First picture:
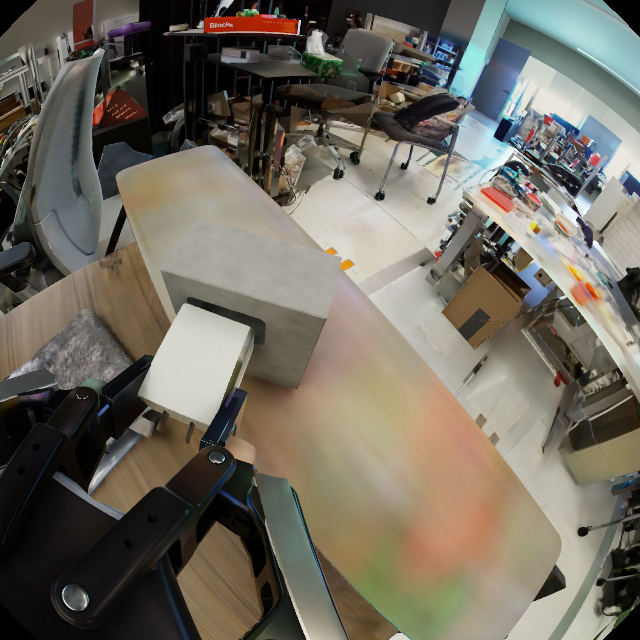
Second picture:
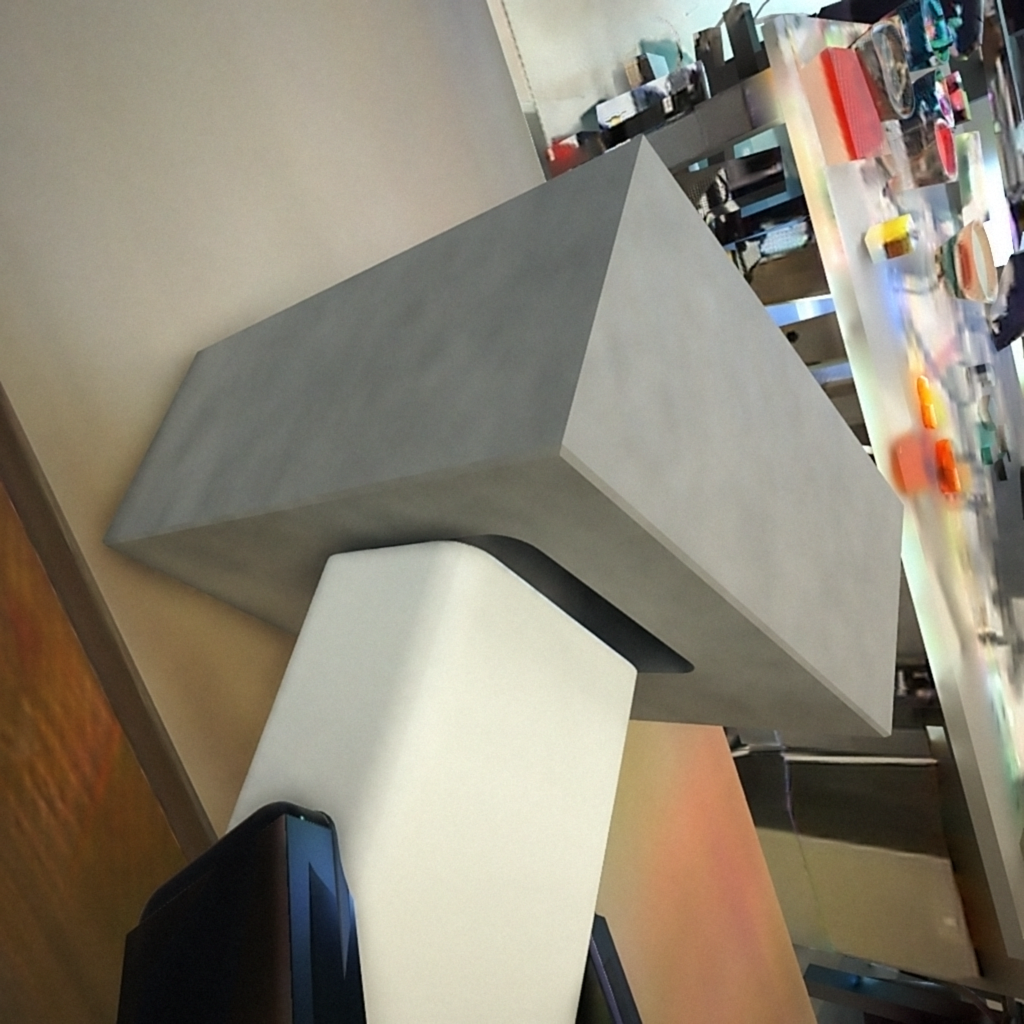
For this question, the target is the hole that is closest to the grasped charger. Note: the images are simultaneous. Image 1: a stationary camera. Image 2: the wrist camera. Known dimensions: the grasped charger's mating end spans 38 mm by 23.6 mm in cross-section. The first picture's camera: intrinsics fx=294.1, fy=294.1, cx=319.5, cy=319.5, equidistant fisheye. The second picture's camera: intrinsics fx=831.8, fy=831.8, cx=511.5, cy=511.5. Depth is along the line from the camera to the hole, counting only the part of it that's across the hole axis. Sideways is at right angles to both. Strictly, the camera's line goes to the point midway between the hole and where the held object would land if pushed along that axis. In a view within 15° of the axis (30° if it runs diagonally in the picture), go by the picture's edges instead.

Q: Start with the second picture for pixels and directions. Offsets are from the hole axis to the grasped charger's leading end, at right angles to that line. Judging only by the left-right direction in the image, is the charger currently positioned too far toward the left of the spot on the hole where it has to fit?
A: Yes
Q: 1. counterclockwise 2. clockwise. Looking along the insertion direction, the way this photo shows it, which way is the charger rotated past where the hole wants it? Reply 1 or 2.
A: 2
